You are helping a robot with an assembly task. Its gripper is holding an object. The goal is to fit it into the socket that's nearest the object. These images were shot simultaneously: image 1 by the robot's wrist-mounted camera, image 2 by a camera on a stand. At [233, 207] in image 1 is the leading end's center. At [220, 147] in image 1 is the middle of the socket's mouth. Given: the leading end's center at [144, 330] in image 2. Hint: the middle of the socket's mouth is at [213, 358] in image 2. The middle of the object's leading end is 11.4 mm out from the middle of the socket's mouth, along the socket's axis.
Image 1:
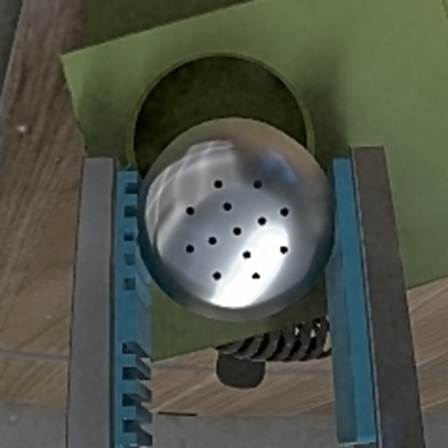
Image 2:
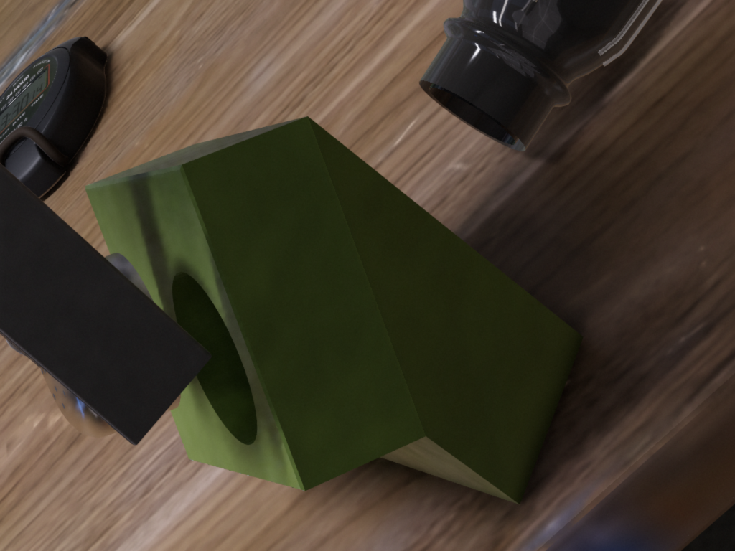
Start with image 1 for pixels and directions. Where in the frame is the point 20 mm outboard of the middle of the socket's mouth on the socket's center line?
[220, 155]
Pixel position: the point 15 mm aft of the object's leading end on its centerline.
[235, 223]
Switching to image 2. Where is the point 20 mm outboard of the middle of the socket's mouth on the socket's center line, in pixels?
[124, 396]
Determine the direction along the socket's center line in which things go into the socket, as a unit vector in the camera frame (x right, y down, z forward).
[0.87, -0.36, 0.33]
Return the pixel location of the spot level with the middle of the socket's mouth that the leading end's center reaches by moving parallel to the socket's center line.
[195, 309]
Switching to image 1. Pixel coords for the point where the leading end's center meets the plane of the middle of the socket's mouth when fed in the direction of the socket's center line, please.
[232, 199]
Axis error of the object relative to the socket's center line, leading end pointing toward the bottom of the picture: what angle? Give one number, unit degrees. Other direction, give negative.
-1
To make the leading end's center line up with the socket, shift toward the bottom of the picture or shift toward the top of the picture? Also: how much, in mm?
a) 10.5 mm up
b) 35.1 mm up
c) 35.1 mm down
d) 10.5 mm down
a
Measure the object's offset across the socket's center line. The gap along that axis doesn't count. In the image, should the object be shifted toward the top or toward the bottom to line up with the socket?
Toward the top
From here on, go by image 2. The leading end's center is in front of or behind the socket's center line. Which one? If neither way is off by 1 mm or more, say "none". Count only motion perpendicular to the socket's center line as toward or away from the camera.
In front
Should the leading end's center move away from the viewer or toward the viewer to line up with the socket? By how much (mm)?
1.9 mm away
